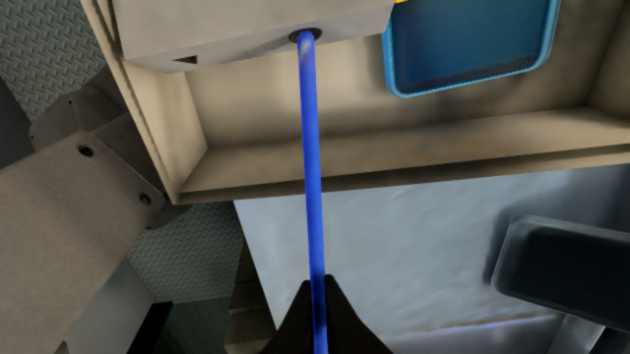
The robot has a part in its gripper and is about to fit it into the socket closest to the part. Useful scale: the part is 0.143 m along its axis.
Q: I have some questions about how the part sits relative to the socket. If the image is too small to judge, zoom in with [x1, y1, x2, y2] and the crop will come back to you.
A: [250, 0, 370, 120]
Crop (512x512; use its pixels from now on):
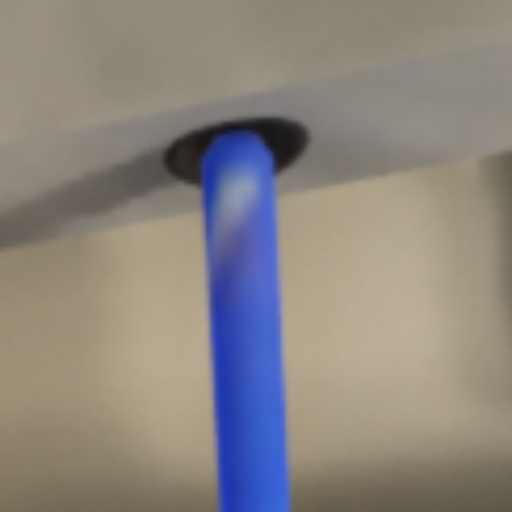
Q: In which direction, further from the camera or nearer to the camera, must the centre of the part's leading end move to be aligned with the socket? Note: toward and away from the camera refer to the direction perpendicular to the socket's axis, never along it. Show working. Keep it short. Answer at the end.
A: Leading end at (235, 138), socket at (238, 156)
Gap along the axis ≈ 0.1 mm
Pushed straight in, it lands at (235, 136)
Its miss has a component of 20.5 px nearer to the camera
Scale that way ≈ 4.92 px/mm
Offset = 20.5 / 4.92 = 4.2 mm
Answer: further
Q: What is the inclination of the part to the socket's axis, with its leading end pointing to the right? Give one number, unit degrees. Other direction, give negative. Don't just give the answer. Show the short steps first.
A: Leading end at (235, 138)
20 mm back along its center line: (249, 398)
If it were straight, that would be at (271, 394)
The difference has a component of 22.9 px to the left
At about 12.3 px/mm, that's 22.9 / 12.3 = 1.9 mm
Its tail end leans asin(1.9 / 20) = 5° that way, so its leading end points to the right
Answer: 5
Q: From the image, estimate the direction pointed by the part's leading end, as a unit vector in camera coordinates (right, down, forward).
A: [-0.05, -0.99, -0.14]
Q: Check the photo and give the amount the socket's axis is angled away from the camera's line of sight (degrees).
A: 70
